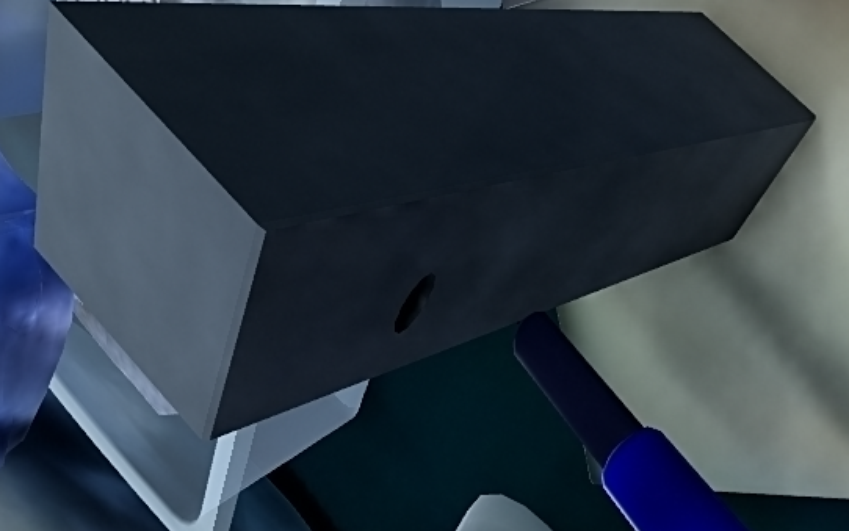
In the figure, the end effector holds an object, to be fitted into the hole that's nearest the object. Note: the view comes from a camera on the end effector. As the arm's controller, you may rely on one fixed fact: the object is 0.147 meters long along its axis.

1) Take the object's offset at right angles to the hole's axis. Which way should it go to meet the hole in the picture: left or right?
Left
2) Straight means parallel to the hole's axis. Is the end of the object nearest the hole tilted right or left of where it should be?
right
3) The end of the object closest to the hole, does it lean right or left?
It leans right.
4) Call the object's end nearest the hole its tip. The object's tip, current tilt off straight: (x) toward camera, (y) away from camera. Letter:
y
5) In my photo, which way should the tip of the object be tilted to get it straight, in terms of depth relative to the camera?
Toward the camera
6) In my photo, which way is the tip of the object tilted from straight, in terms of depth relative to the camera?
Away from the camera
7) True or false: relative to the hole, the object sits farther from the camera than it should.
True
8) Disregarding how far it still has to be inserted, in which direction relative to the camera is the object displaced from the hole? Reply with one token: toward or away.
away
